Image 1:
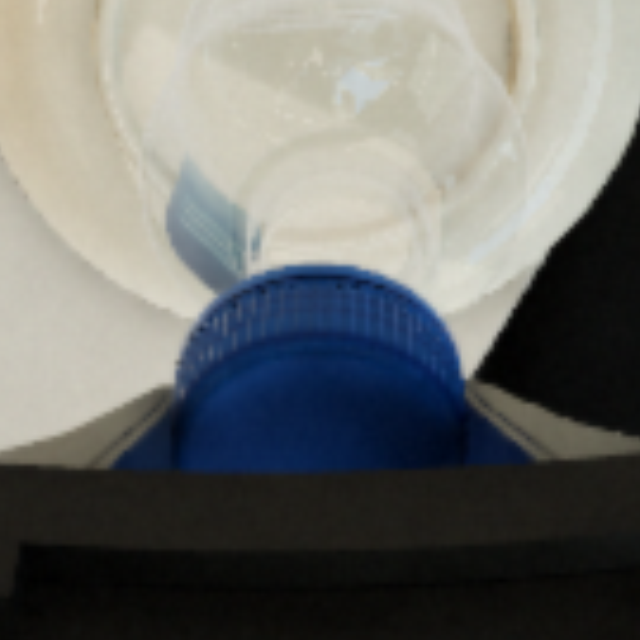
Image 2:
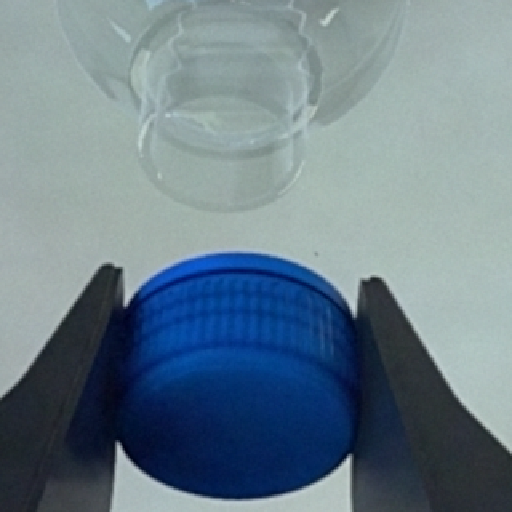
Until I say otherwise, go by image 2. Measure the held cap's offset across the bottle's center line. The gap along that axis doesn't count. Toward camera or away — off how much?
1 mm away from the camera.
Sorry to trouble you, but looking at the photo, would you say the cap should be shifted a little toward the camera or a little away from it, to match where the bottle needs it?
toward
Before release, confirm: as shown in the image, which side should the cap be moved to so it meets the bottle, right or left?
Left
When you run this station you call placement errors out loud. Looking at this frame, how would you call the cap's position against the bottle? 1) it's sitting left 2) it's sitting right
2
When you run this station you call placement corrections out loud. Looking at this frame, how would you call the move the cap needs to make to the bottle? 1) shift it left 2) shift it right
1
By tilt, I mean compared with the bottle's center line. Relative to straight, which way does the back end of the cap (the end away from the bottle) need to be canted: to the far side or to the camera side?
Far side
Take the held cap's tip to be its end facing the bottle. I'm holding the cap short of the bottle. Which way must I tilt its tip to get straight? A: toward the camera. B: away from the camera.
A
